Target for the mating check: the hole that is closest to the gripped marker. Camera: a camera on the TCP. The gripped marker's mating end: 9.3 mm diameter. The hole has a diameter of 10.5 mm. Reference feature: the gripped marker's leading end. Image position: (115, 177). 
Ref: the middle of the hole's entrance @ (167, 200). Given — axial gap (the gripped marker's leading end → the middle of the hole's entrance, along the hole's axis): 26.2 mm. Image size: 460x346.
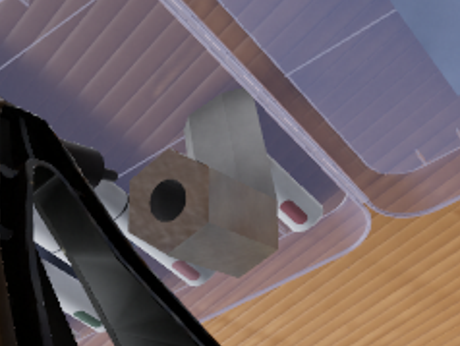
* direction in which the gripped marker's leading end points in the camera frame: [0.61, 0.15, 0.78]
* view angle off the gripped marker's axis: 39.6°
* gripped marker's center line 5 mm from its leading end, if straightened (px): (101, 171)
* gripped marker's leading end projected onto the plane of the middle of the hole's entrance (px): (181, 203)
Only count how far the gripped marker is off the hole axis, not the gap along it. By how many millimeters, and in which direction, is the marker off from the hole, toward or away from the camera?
4 mm toward the camera
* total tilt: 5.6°
